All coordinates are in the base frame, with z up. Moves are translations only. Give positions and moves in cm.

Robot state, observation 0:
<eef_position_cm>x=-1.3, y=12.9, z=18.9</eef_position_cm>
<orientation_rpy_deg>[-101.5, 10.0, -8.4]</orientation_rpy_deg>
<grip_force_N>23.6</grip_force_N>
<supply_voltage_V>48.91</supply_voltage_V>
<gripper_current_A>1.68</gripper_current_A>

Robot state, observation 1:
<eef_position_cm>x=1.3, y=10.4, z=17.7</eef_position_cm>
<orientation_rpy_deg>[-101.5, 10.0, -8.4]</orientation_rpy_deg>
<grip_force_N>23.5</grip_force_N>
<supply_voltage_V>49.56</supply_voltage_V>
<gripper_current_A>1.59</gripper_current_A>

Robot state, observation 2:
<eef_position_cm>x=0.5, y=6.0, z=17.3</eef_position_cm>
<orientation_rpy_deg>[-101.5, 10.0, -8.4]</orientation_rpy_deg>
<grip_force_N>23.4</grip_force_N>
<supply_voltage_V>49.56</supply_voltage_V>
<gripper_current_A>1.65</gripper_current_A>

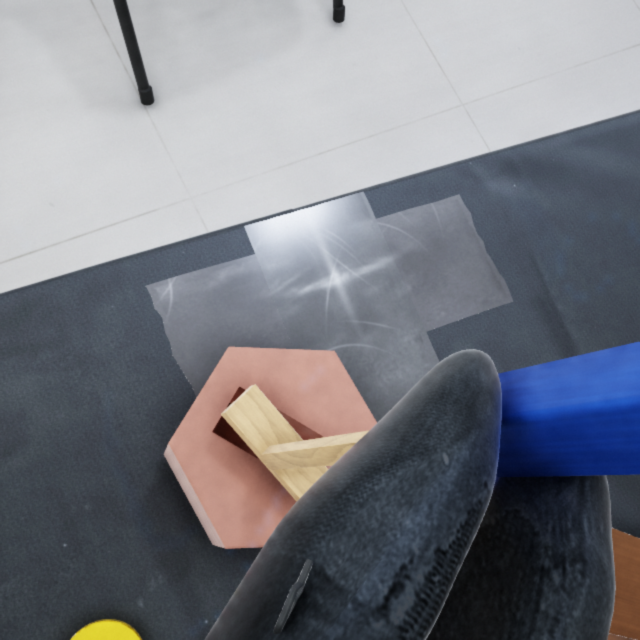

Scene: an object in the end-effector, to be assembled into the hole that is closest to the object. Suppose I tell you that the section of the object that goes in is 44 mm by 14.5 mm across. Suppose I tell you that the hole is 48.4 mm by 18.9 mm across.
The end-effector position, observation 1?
x=1.3, y=10.4, z=17.7
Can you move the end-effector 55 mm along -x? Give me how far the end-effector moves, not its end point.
x=-5.5, y=0.0, z=0.0
